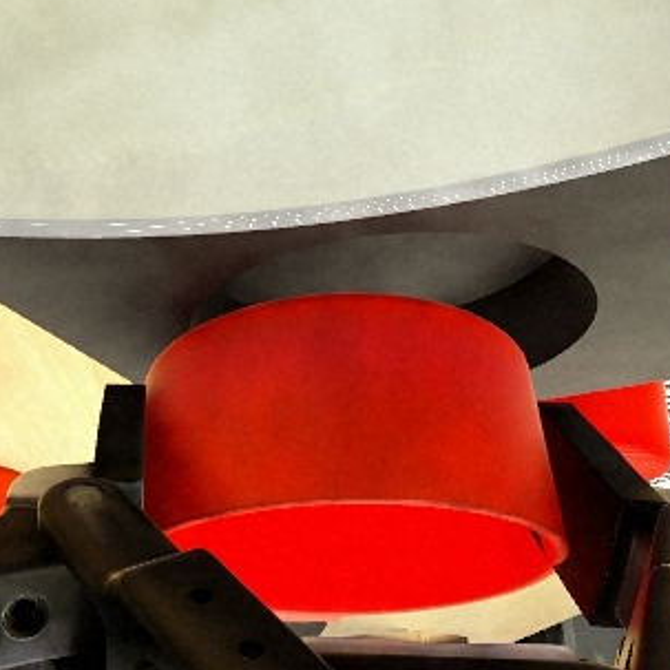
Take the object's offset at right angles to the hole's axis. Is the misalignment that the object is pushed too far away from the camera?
No

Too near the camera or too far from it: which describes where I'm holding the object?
Too near the camera.

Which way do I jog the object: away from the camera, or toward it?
away

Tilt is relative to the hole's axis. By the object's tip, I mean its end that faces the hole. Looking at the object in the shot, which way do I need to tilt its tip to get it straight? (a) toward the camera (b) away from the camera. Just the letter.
a

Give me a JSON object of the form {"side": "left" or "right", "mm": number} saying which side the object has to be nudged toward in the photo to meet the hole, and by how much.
{"side": "right", "mm": 11}
